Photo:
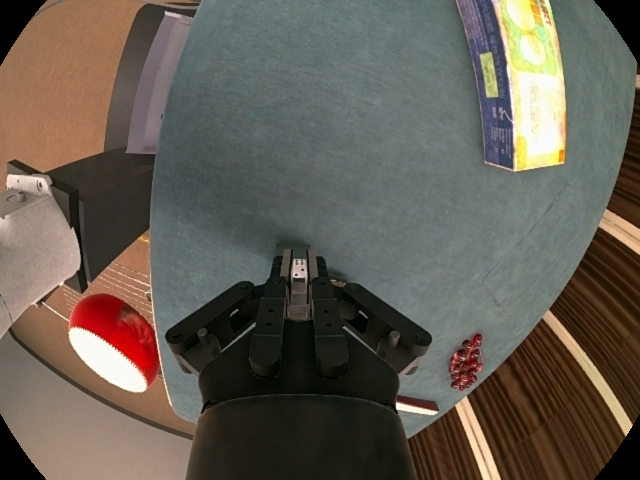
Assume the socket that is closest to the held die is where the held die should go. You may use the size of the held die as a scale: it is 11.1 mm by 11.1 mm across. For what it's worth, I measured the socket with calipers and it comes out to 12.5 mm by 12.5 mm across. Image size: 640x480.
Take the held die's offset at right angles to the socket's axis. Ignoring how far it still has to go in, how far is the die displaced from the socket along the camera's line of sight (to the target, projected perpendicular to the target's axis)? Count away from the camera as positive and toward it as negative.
+2.5 mm
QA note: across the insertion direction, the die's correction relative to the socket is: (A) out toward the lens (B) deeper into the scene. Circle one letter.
A
